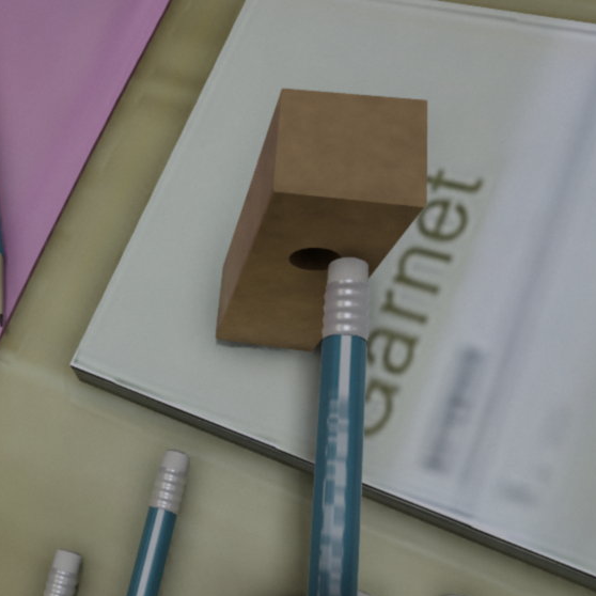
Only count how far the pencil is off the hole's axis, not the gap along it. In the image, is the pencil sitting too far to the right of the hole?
Yes
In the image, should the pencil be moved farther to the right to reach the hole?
No
